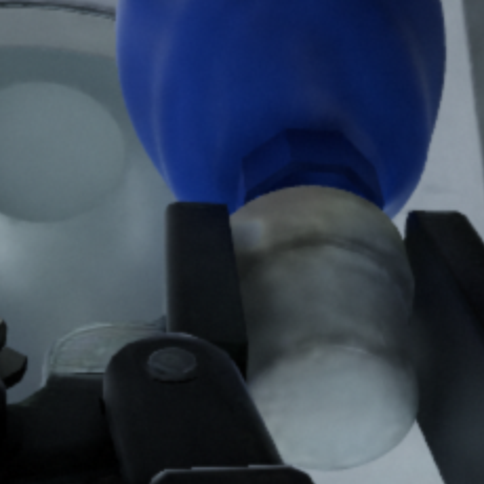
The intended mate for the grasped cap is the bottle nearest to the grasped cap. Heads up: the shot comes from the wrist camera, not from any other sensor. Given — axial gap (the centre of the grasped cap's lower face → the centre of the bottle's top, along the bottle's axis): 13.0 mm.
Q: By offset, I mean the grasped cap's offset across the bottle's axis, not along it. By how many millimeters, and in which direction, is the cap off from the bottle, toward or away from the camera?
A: 3.8 mm toward the camera

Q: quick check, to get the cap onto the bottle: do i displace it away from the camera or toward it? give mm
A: away from the camera, 3.8 mm

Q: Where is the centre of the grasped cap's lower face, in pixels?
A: (305, 265)

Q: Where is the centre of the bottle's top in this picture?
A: (312, 222)

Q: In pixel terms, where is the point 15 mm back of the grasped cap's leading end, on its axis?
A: (320, 352)

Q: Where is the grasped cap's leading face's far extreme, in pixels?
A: (320, 341)

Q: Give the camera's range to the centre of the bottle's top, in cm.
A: 19.1 cm

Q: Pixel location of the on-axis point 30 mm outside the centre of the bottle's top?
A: (343, 387)

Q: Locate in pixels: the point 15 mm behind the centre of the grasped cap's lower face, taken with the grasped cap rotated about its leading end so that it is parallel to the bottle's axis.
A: (320, 351)

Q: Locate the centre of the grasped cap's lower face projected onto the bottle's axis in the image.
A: (324, 287)
